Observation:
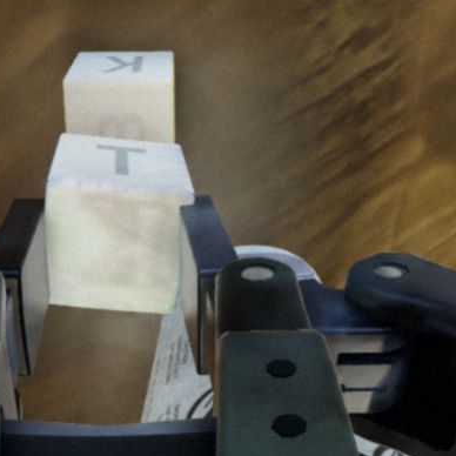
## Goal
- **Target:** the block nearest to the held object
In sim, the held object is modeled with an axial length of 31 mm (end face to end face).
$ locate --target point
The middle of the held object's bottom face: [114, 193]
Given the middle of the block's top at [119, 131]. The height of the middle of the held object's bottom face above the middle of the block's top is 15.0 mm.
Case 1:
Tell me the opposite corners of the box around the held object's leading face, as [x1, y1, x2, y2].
[50, 131, 181, 249]
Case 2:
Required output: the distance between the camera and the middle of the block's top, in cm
16.6 cm
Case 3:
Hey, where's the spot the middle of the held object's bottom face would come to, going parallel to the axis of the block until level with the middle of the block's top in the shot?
[119, 167]
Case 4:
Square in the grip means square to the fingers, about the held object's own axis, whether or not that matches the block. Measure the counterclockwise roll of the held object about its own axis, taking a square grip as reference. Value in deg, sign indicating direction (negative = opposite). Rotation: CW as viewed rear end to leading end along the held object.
-8
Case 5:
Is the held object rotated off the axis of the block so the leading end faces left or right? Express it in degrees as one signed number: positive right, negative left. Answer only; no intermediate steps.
-4
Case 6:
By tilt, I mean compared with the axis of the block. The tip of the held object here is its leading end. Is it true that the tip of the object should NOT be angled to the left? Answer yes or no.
yes
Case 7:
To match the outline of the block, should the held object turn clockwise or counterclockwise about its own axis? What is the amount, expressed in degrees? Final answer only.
Counterclockwise, 8°
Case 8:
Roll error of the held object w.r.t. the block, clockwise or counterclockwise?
Clockwise
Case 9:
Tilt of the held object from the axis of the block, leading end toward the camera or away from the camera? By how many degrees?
Away, 6°
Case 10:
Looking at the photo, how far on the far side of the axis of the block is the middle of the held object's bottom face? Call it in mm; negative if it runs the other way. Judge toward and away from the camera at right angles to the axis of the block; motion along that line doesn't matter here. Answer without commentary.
11
